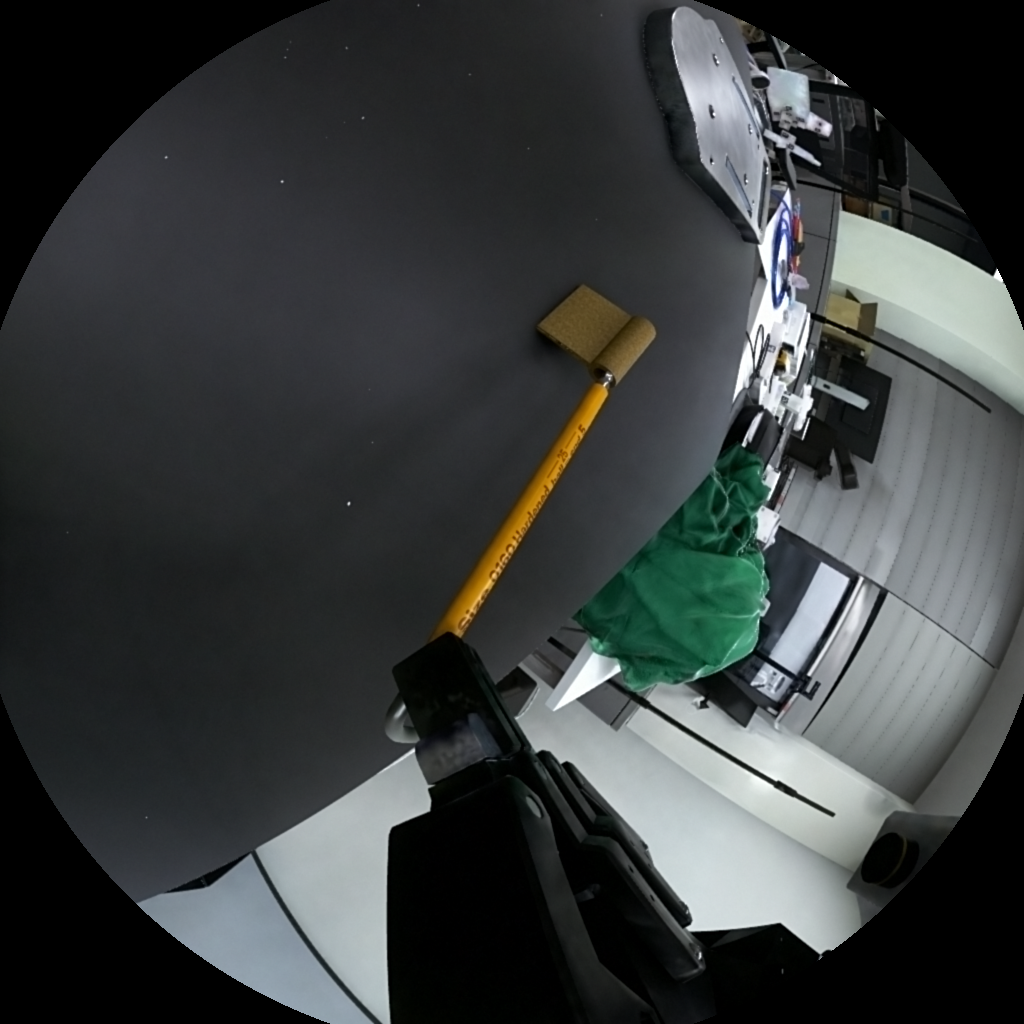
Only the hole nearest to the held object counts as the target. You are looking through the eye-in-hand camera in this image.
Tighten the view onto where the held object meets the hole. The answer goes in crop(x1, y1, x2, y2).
crop(550, 330, 650, 430)
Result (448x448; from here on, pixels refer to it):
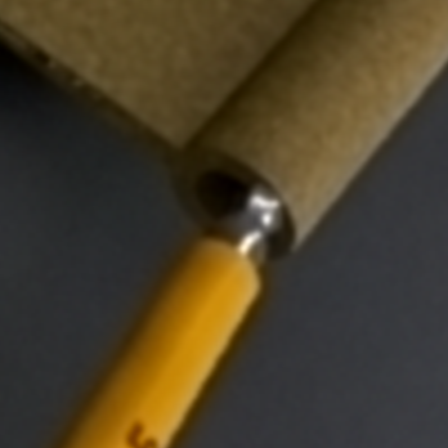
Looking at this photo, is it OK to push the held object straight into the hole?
Not yet. Tilt the held object's rear end 6° left and 13° to the far side, pivoting on its leading end. Move the held object 2.1 mm left and 8.8 mm to the far side. Then slide it straight in.
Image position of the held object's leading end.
[264, 199]
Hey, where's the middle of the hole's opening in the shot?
[231, 204]
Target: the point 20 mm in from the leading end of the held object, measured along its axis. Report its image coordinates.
[184, 330]
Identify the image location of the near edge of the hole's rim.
[247, 186]
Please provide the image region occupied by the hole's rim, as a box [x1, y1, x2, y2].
[195, 171, 268, 237]
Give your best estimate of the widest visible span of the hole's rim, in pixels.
88 px
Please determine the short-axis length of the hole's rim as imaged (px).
47 px
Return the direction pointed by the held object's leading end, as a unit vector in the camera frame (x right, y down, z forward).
[0.50, -0.79, 0.36]
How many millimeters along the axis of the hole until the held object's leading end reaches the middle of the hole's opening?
3.0 mm
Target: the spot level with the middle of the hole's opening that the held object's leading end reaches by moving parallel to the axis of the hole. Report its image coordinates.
[279, 180]
